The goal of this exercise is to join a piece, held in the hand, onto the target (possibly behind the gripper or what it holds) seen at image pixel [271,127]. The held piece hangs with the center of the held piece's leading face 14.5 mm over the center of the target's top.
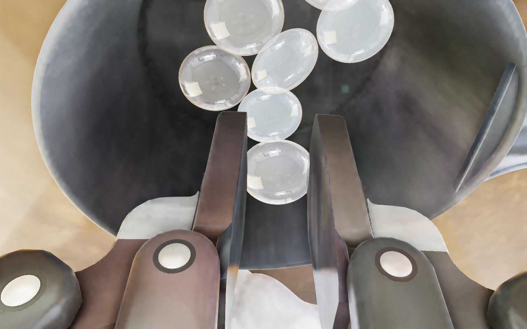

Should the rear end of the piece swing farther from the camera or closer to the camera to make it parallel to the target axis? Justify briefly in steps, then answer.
If it were straight, the piece would be seen about 47° from end-on
It's seen about 38° from end-on
Its rear end leans 47 - 38 = 9° closer to the camera, so its leading end points farther from the camera
So: farther
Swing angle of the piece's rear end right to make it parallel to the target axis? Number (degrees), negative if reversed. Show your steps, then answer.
Leading end at (277, 164)
10 mm back along its center line: (277, 189)
If it were straight, that would be at (282, 194)
The difference has a component of 3.6 px left
At about 4.15 px/mm, that's 3.6 / 4.15 = 0.9 mm
Its rear end leans asin(0.9 / 10) = 5° that way, so its leading end points right
So: 5
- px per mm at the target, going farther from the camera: 2.6
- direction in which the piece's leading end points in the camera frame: [0.02, -0.61, 0.79]
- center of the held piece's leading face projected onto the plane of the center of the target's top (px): (271, 128)
